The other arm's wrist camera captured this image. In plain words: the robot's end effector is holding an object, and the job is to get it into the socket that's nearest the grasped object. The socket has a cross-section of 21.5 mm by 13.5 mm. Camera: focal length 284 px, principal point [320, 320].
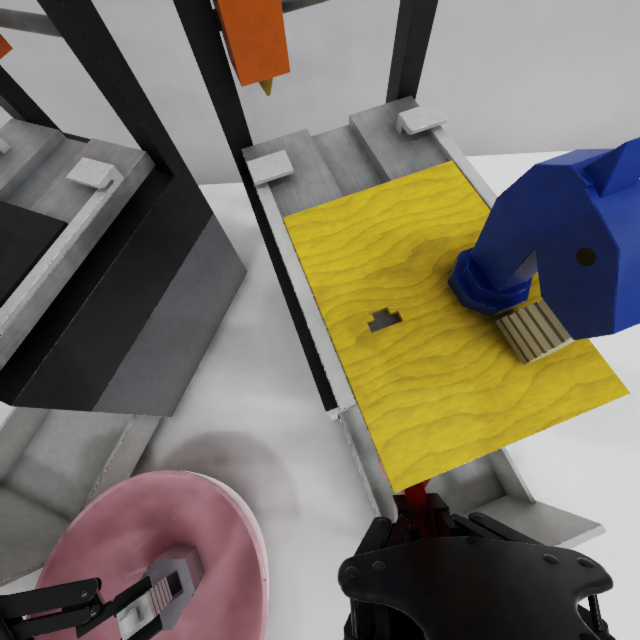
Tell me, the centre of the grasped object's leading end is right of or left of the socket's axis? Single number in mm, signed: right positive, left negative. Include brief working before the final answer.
Leading end at [151, 600], socket at [162, 593]
Gap along the axis ≈ 19.0 mm
Pushed straight in, it lands at [157, 593]
Its miss has a component of 5.0 px left
Scale that way ≈ 1.71 px/mm
Offset = 5.0 / 1.71 = 2.9 mm
Final answer: -2.9

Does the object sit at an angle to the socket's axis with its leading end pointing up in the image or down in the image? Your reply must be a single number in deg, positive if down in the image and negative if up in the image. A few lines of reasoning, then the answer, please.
Leading end at [151, 600]
30 mm back along its center line: [133, 618]
If it were straight, that would be at [138, 615]
The difference has a component of 2.2 px down in the image
At about 2.93 px/mm, that's 2.2 / 2.93 = 0.8 mm
Its tail end leans asin(0.8 / 30) = 2° that way, so its leading end points up in the image
Final answer: -2
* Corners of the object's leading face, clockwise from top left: [129, 602], [165, 576], [172, 598], [135, 626]
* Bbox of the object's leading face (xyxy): [129, 576, 172, 626]
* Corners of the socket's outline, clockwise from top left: [140, 594], [176, 569], [183, 592], [146, 619]
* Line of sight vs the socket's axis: 11°
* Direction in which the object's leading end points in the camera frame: [-0.20, 0.53, 0.83]
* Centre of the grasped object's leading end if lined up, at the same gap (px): [156, 601]
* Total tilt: 4°
